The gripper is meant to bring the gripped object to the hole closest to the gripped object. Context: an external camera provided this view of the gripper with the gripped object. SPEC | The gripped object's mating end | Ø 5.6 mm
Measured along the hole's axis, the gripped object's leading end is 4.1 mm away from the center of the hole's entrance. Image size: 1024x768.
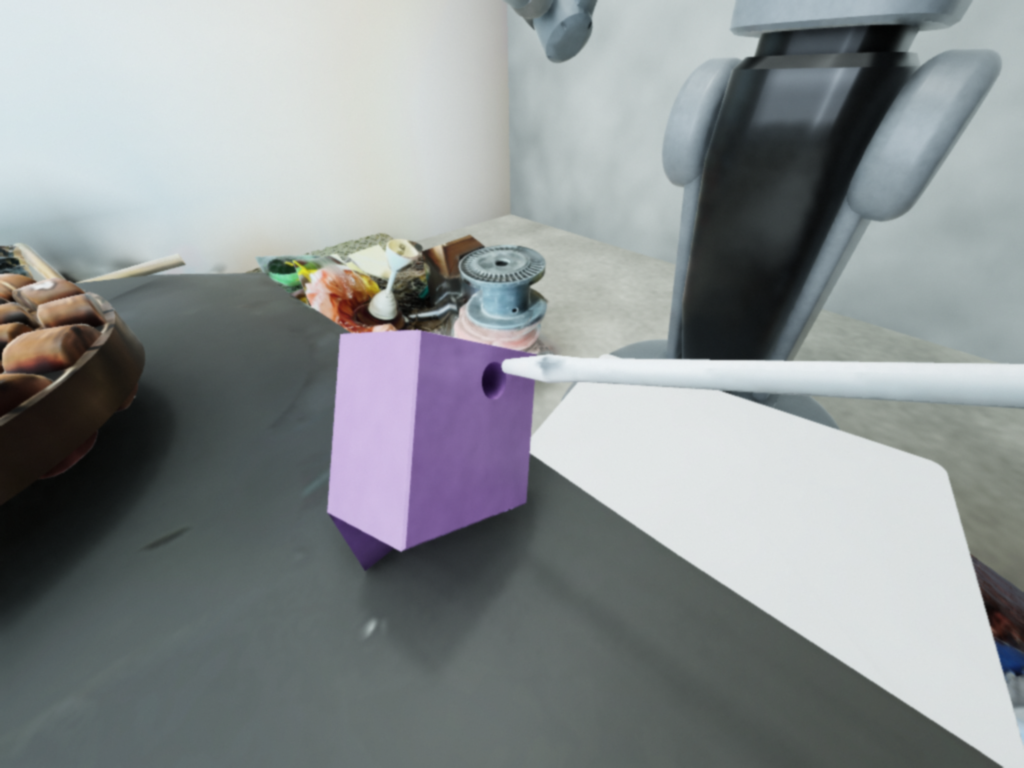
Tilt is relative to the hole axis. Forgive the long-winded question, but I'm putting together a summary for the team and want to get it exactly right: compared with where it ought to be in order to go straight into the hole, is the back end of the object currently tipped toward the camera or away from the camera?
Toward
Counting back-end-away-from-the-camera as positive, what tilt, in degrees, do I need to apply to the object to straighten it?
4 degrees
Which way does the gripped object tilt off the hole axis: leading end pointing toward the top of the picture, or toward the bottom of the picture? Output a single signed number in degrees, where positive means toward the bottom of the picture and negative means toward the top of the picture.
0
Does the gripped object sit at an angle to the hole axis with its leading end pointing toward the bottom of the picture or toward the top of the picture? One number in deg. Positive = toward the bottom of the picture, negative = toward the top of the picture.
0
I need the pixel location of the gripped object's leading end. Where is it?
(506, 366)
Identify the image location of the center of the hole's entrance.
(494, 380)
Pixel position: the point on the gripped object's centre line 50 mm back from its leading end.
(796, 374)
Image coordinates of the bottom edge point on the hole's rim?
(493, 399)
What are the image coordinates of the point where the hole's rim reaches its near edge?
(481, 380)
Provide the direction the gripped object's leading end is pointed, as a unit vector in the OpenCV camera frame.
[-0.76, -0.05, 0.65]
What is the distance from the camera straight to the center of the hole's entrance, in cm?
8.3 cm
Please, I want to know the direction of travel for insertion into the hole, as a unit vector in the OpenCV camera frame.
[-0.80, -0.05, 0.60]
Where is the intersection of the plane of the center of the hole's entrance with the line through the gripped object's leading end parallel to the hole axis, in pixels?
(491, 365)
